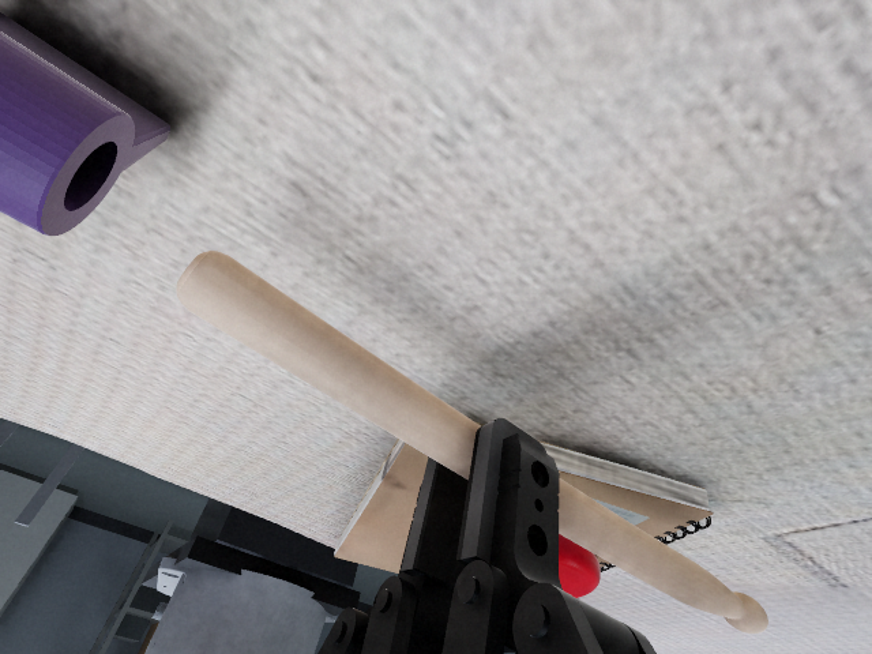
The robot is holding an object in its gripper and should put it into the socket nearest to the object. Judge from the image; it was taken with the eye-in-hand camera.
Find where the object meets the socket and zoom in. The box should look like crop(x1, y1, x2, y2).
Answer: crop(0, 0, 530, 530)
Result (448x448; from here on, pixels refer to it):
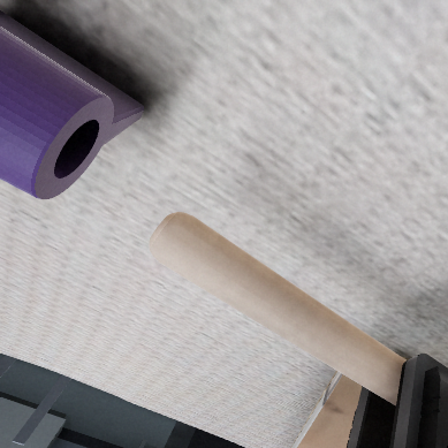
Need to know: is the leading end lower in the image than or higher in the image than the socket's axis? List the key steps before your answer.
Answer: Leading end at (159, 227), socket at (77, 149)
Gap along the axis ≈ 23.8 mm
Pushed straight in, it lands at (61, 173)
Its miss has a component of 28.8 px down in the image
Scale that way ≈ 4.24 px/mm
Offset = 28.8 / 4.24 = 6.8 mm
=> Lower
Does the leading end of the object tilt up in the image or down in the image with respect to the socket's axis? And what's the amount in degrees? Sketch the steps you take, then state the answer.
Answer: Leading end at (159, 227)
50 mm back along its center line: (314, 324)
If it were straight, that would be at (318, 316)
The difference has a component of 8.9 px down in the image
At about 3.31 px/mm, that's 8.9 / 3.31 = 2.7 mm
Its rear end leans asin(2.7 / 50) = 3° that way, so its leading end points up in the image
=> Up, 3°
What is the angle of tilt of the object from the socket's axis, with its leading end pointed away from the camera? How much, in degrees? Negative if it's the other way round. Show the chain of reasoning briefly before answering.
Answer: If it were straight, the object would be seen about 85° from end-on
It's seen about 84° from end-on
Its rear end leans 85 - 84 = 1° toward the camera, so its leading end points away from the camera
=> 1
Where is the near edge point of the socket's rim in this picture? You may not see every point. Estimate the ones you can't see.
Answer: (66, 141)
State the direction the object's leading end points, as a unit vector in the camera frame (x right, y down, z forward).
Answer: [-0.76, -0.55, -0.35]
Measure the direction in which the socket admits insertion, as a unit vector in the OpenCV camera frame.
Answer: [-0.78, -0.50, -0.37]
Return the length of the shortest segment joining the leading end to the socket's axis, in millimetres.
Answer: 6.8 mm
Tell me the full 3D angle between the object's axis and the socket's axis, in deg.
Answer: 3°
